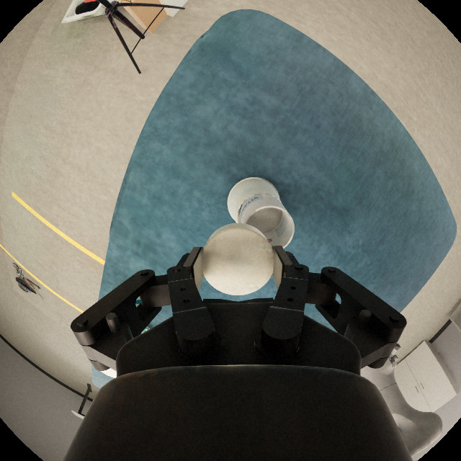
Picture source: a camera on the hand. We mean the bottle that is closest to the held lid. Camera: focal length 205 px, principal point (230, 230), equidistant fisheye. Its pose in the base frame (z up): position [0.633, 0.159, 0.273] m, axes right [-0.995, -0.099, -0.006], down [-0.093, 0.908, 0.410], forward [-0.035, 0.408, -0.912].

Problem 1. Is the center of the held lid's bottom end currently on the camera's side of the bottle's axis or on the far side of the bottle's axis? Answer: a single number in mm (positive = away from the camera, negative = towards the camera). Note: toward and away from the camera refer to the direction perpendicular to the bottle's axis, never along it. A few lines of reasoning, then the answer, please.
Leading end at (237, 254), bottle at (268, 231)
Gap along the axis ≈ 24.6 mm
Pushed straight on, it lands at (237, 240)
Its miss has a component of 2.6 px away from the camera
Scale that way ≈ 0.98 px/mm
Offset = 2.6 / 0.98 = 2.7 mm
Final answer: 2.7
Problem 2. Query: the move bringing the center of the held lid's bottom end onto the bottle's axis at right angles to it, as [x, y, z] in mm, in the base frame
[-27.8, -12.5, 0.0]
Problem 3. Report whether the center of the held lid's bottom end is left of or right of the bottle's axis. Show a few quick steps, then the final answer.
Leading end at (237, 254), bottle at (268, 231)
Gap along the axis ≈ 24.6 mm
Pushed straight on, it lands at (237, 240)
Its miss has a component of 33.3 px left
Scale that way ≈ 1.1 px/mm
Offset = 33.3 / 1.1 = 30.3 mm
Final answer: Left
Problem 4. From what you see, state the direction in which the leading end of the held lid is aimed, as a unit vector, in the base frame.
[-0.04, 0.15, -0.99]
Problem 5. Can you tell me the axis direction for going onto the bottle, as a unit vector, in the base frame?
[0.00, 0.00, -1.00]
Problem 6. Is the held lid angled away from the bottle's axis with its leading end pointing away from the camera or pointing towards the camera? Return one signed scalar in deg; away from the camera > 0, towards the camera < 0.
9
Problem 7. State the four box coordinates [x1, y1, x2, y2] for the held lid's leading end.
[205, 222, 270, 283]
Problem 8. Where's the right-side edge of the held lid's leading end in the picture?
(269, 247)
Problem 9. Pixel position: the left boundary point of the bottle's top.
(242, 237)
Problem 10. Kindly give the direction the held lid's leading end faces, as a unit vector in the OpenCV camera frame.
[0.03, -0.27, 0.96]
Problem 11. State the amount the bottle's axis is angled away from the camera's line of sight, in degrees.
26°
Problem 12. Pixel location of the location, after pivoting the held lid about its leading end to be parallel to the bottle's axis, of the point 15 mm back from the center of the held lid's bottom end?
(238, 265)
